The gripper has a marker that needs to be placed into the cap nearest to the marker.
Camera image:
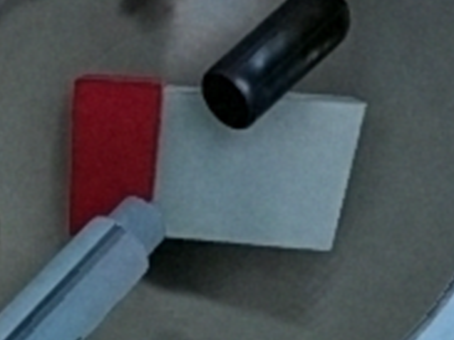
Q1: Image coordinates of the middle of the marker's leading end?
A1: (159, 203)

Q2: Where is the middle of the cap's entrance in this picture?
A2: (225, 102)

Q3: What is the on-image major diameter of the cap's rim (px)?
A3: 61 px

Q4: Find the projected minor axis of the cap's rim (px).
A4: 34 px

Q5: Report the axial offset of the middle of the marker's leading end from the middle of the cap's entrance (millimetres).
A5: 25.0 mm

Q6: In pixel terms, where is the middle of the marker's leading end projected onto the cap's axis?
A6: (140, 179)

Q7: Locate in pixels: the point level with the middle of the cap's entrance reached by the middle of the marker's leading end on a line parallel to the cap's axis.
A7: (241, 126)

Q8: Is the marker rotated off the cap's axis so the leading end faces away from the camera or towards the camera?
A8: away

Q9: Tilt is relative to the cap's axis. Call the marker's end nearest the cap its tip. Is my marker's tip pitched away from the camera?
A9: Yes.
